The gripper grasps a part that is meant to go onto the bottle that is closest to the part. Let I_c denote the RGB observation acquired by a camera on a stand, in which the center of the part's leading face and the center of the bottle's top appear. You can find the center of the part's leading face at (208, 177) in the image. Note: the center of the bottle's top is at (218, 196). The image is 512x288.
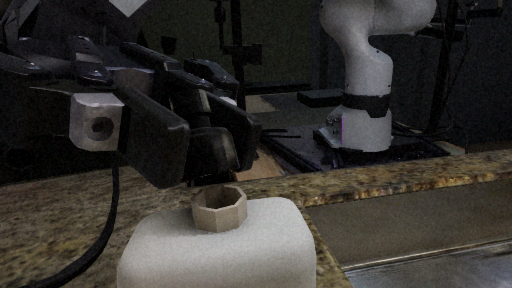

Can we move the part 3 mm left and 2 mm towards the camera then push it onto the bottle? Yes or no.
No. That move goes the wrong way. Swing the part's upper end 8° right and 23° towards the camera, pivoting on its bottom. Shift the part 3 mm right and 2 mm towards the camera. Then slide it straight on.

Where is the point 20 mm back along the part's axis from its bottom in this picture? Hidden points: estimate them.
(194, 122)

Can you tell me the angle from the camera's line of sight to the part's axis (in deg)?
89

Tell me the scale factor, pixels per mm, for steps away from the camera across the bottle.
1.3

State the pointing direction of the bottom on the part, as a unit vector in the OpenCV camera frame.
[0.25, 0.97, -0.04]

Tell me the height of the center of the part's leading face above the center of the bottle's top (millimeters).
7

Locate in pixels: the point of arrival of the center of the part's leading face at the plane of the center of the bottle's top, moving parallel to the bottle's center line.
(210, 194)

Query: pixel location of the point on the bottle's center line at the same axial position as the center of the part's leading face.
(216, 178)
